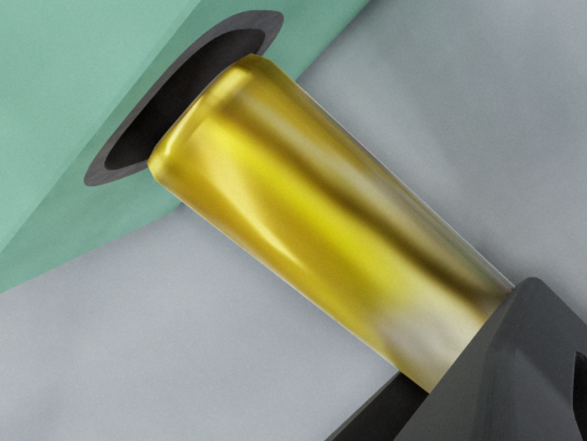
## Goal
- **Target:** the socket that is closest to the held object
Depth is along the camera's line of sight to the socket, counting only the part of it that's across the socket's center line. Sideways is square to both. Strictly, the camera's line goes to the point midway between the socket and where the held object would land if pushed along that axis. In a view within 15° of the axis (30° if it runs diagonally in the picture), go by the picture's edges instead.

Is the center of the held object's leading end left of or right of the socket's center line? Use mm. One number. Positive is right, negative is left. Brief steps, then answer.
Leading end at [195, 106], socket at [186, 101]
Gap along the axis ≈ 1.1 mm
Pushed straight in, it lands at [189, 99]
Its miss has a component of 3.0 px right
Scale that way ≈ 8.64 px/mm
Offset = 3.0 / 8.64 = 0.3 mm
Answer: 0.3
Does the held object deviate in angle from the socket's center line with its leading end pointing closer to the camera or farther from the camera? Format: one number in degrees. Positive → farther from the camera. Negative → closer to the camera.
-10
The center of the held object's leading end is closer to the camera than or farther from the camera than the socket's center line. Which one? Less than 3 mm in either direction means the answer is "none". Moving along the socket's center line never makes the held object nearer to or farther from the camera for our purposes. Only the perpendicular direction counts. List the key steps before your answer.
Leading end at [195, 106], socket at [186, 101]
Gap along the axis ≈ 1.1 mm
Pushed straight in, it lands at [189, 99]
Its miss has a component of 0.2 px farther from the camera
Scale that way ≈ 2.87 px/mm
Offset = 0.2 / 2.87 = 0.1 mm
Answer: none
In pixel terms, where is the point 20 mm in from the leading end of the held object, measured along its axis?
[322, 214]
